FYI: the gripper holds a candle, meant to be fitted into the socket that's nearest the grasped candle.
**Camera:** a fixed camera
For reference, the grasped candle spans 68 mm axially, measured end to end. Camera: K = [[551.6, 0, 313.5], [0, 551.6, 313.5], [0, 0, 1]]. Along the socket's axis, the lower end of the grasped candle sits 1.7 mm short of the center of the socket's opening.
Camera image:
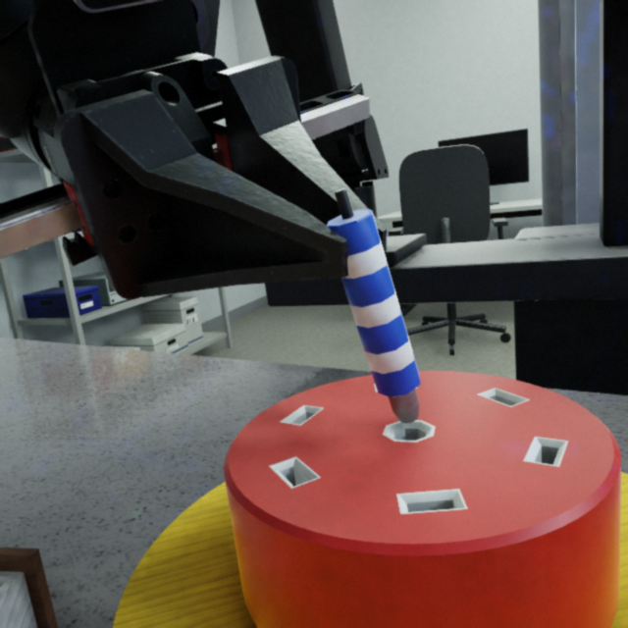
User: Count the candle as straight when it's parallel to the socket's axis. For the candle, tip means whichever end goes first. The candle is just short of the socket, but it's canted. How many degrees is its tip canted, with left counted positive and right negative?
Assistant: -10.6°

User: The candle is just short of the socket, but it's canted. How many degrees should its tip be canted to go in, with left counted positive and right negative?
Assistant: +10.6°

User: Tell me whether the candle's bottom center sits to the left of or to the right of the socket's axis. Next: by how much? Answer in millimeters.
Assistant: 0 mm

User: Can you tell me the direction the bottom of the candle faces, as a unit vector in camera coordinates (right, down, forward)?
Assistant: [0.31, 0.89, 0.34]

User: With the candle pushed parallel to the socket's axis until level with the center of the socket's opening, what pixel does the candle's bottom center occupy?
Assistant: (409, 423)

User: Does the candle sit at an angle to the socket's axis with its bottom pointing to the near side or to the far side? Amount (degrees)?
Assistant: 10.0° to the far side

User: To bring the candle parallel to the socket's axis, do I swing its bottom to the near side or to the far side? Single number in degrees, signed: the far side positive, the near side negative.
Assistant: -10.0

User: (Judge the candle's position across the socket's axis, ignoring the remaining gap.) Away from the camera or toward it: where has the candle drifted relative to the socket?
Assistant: Away from it

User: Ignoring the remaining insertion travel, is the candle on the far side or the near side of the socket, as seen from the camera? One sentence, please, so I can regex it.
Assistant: It is on the far side.

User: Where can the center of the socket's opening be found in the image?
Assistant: (408, 430)

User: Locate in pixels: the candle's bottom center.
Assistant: (409, 417)
